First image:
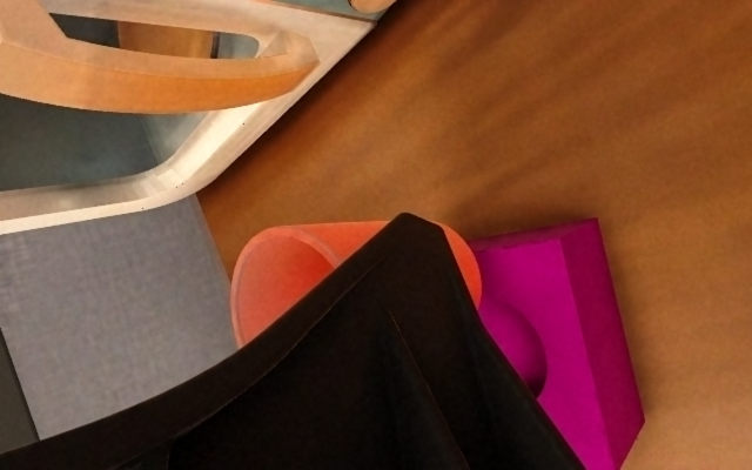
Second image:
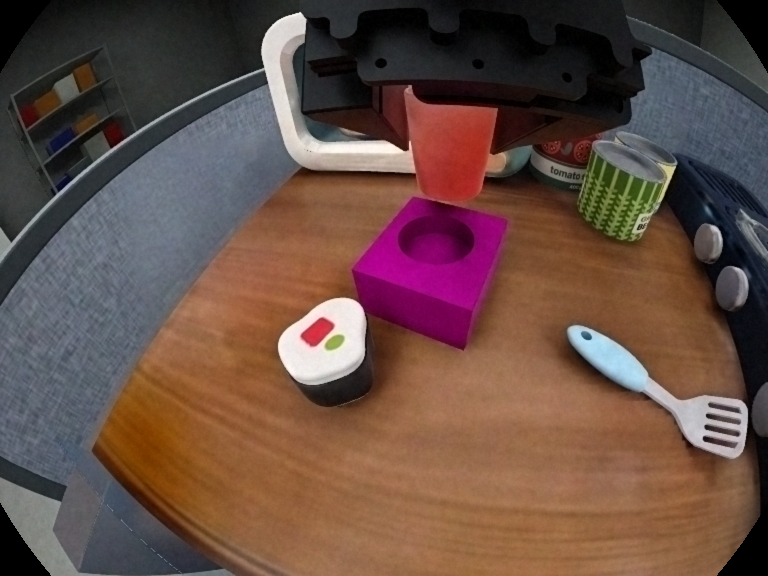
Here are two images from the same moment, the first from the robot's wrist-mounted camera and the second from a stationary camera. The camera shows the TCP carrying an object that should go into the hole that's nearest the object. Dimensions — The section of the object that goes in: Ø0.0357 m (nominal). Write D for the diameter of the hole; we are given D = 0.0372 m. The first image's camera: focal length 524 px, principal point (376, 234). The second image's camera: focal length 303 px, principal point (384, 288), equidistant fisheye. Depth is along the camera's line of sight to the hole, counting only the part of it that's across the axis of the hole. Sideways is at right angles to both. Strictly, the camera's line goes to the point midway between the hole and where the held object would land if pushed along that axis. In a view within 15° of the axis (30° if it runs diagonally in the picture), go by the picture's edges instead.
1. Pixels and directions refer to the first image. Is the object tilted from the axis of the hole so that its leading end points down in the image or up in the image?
down
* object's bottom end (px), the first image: (432, 277)
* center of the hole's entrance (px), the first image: (486, 353)
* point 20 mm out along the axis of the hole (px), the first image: (451, 380)
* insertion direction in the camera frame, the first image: [0.63, -0.20, 0.75]
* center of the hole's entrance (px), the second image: (436, 237)
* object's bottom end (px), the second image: (449, 188)
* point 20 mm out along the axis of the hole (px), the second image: (436, 202)
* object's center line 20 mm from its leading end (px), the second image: (450, 152)
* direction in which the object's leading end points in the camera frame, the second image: [0.09, 0.69, 0.72]
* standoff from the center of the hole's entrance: 12 mm
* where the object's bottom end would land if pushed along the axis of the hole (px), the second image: (449, 207)
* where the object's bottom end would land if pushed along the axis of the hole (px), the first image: (455, 267)
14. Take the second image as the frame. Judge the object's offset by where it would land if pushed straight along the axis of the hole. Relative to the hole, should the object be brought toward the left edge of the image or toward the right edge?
It should be brought toward the left edge.
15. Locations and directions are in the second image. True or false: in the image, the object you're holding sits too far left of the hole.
False
